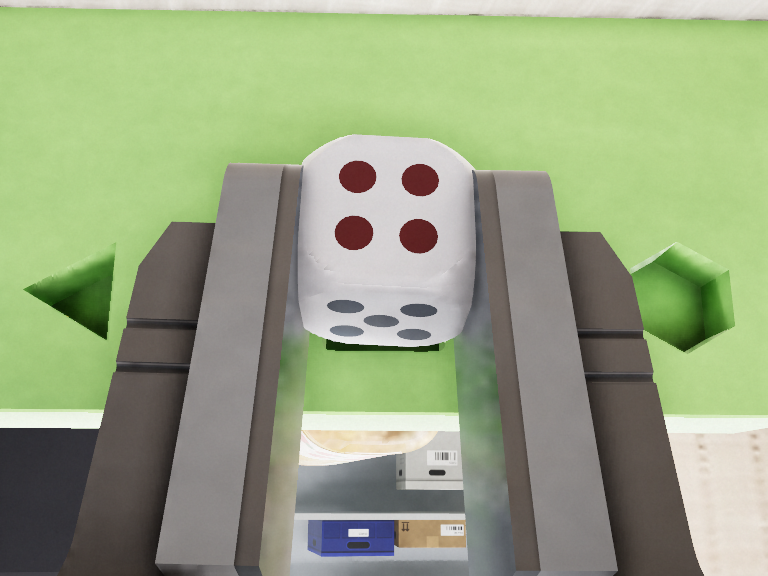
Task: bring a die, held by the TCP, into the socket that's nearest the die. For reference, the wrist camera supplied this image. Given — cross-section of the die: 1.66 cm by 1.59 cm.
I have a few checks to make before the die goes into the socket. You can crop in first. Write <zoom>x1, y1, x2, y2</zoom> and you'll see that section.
<zoom>100, 90, 500, 490</zoom>
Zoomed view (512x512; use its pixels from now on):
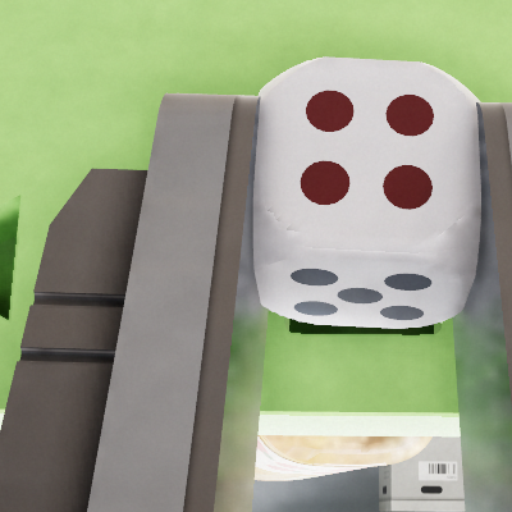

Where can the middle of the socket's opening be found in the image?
[363, 260]

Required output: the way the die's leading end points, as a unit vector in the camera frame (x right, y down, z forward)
[-0.03, 0.38, 0.92]

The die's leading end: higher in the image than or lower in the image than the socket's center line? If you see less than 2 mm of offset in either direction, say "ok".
lower

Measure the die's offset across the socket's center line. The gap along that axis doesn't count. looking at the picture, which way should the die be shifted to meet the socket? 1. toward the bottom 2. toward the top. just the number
2

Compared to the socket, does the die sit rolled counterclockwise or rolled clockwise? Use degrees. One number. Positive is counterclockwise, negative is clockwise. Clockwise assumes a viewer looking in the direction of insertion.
-2

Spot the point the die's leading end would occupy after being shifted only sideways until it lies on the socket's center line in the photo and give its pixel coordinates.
[370, 189]

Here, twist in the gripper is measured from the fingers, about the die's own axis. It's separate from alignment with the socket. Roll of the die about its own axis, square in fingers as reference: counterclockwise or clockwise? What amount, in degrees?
clockwise, 2°

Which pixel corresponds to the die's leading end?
[361, 242]

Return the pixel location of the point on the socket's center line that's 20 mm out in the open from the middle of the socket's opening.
[368, 205]

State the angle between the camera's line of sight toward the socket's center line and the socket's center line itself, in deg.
14°

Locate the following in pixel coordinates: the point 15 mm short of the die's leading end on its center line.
[367, 159]

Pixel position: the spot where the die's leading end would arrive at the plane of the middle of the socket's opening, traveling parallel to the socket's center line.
[357, 302]

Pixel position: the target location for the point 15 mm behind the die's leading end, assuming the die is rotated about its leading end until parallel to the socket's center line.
[365, 185]

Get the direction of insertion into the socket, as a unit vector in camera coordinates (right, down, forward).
[-0.02, 0.26, 0.97]

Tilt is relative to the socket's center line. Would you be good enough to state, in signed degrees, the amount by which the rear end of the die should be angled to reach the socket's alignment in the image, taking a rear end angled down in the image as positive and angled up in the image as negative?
+8°

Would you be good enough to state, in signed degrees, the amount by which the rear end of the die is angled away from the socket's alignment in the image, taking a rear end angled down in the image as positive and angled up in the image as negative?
-8°

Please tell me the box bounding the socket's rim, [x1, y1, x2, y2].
[283, 188, 442, 335]
